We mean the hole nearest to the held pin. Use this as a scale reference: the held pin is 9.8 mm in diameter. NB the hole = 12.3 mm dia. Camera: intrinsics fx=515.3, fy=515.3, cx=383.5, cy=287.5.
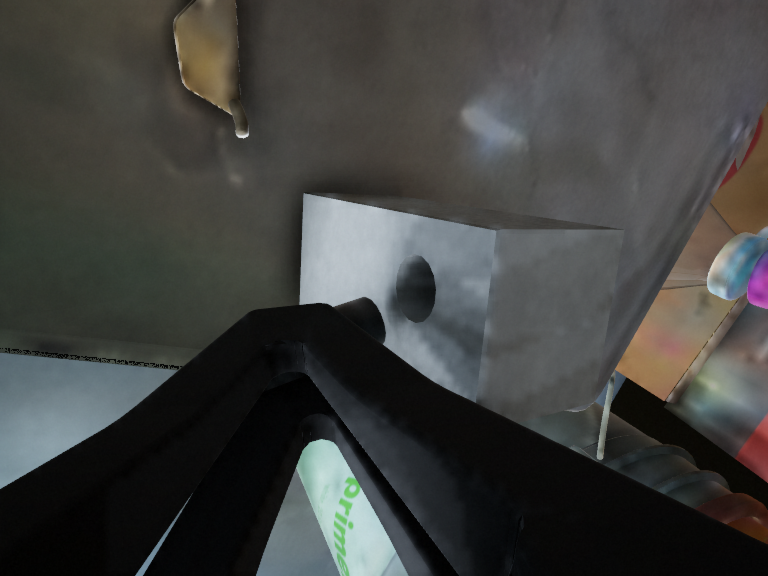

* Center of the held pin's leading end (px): [373, 320]
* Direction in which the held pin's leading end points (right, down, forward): [0.86, -0.28, 0.43]
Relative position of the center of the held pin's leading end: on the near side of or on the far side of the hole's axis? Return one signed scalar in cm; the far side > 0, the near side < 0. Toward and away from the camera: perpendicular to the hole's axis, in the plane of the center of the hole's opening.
0.7
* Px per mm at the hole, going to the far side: 3.2
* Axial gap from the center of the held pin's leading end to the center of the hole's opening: 0.5 cm
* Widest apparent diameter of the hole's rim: 68 px
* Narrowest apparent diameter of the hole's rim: 39 px
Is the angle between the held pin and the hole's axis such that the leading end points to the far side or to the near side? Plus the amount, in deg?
Near side, 6°
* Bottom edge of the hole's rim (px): [417, 323]
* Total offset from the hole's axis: 0.9 cm
